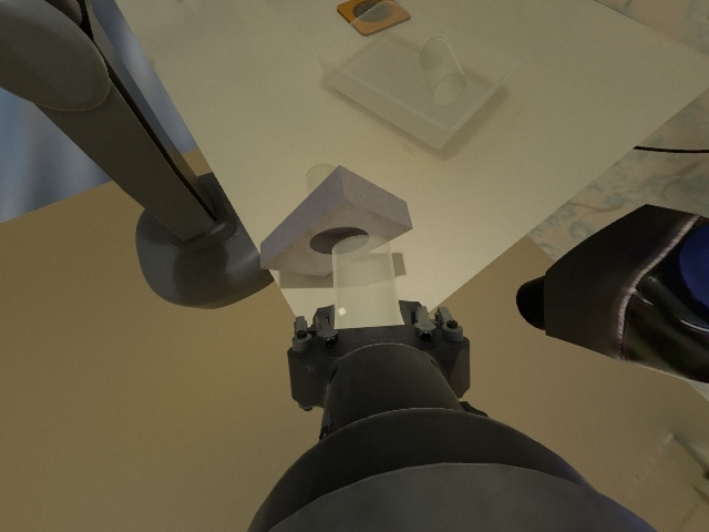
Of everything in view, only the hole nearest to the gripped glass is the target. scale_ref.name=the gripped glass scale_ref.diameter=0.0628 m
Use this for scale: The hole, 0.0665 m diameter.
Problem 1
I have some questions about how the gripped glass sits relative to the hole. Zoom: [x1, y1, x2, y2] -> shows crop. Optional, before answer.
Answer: [250, 180, 440, 370]
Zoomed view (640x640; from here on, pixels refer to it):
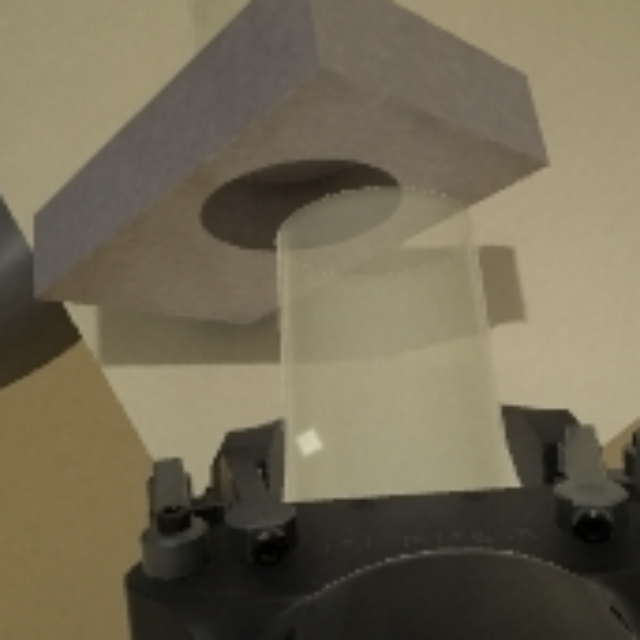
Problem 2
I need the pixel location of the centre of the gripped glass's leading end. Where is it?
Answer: (375, 236)
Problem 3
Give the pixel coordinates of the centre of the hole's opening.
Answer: (302, 210)
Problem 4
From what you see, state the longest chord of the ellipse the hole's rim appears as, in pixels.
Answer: 204 px
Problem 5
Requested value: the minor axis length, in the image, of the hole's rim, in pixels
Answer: 89 px
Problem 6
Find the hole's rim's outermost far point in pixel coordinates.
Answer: (312, 248)
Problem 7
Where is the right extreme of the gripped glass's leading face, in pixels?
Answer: (473, 227)
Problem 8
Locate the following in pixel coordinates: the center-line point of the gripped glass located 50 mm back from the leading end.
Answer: (388, 387)
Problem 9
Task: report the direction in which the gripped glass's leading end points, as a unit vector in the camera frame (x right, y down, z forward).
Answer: [-0.07, -0.92, 0.39]
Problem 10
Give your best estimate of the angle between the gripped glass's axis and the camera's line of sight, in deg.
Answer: 63°
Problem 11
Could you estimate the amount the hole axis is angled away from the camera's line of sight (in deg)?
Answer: 64°
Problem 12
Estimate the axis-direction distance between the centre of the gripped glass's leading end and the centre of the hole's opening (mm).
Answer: 15 mm
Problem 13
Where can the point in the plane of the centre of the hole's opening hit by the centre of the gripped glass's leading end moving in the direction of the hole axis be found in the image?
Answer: (368, 196)
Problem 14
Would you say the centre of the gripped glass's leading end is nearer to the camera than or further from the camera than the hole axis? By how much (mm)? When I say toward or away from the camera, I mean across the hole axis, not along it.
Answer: Hard to tell from this view: probably between 6 mm nearer and 6 mm further. A closer look or another angle would help.
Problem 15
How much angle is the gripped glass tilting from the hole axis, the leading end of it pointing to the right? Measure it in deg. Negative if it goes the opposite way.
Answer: 4
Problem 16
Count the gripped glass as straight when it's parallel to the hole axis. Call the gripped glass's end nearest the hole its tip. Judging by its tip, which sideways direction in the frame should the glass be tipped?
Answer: Left
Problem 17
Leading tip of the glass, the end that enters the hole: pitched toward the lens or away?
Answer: Away
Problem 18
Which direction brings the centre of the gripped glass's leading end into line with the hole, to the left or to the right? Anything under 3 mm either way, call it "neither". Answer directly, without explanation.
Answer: left
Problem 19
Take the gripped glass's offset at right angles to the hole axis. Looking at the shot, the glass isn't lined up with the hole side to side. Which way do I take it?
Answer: Left
